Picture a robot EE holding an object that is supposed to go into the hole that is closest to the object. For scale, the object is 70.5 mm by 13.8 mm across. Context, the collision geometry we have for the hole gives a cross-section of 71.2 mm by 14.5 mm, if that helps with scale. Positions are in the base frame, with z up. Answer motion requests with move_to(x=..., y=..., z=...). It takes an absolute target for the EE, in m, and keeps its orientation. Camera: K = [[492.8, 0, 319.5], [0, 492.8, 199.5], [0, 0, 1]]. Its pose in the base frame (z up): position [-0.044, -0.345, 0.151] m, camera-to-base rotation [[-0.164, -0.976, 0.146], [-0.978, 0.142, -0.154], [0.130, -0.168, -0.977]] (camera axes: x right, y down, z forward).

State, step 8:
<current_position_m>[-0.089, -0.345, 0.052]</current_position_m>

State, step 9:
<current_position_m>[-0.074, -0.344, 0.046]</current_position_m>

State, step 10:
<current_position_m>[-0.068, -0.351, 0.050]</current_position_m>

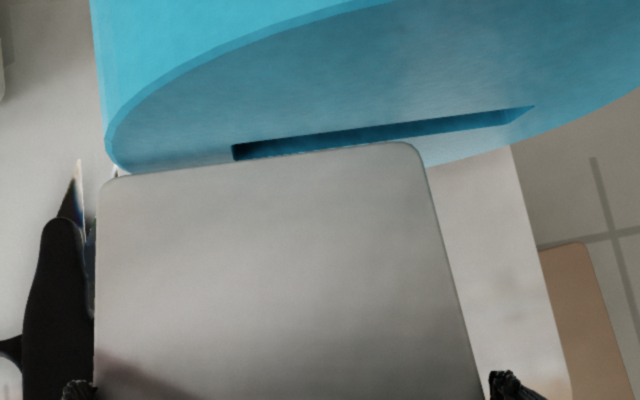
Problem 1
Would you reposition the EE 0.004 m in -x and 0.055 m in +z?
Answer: move_to(x=-0.072, y=-0.351, z=0.105)

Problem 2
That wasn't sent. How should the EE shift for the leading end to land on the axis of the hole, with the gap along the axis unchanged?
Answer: move_to(x=-0.068, y=-0.380, z=0.052)

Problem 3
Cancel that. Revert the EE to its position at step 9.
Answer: move_to(x=-0.074, y=-0.344, z=0.046)
